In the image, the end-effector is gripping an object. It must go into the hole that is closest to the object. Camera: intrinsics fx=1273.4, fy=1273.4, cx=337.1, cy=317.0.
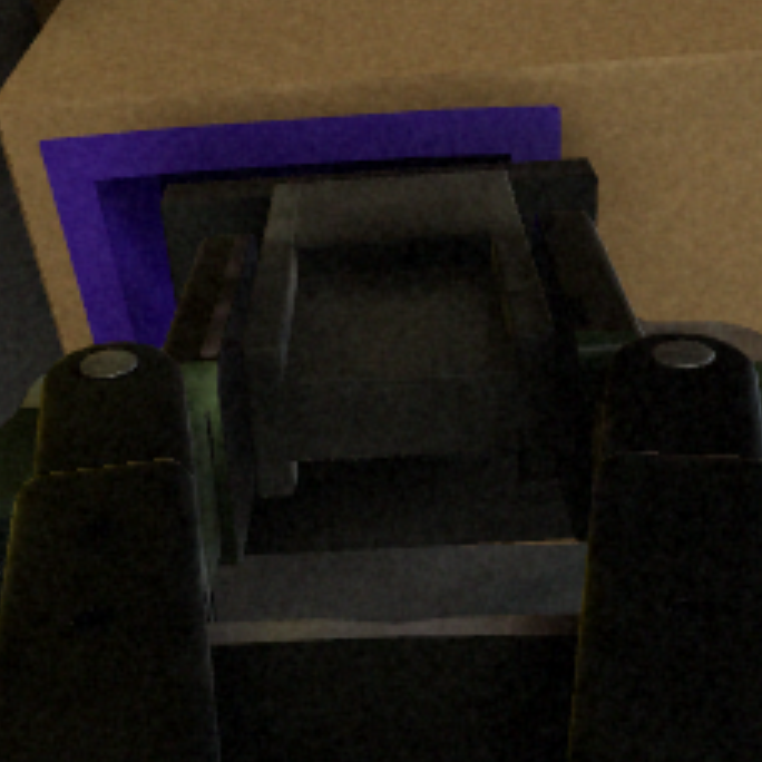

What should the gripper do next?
Swing the object's rear end 2 deg left and 11 deg farther from the camera, pivoting on its leading end. Move the object 10.1 mm left and 5.2 mm farther from the camera. Then guide it straight in.
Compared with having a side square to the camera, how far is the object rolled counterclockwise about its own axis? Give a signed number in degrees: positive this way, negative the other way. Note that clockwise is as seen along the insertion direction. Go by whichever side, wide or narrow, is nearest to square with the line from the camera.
2
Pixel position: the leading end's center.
(389, 367)
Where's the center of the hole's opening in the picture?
(324, 343)
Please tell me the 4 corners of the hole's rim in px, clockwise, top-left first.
(93, 177), (511, 150), (525, 488), (175, 498)
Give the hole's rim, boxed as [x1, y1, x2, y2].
[93, 150, 525, 498]
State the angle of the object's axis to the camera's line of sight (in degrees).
27 deg
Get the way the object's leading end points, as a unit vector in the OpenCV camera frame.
[0.02, -0.42, 0.91]
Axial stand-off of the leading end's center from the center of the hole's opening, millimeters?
10.8 mm
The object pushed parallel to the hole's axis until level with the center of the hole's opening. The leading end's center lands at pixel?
(392, 324)
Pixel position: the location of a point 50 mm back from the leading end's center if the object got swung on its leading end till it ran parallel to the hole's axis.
(367, 631)
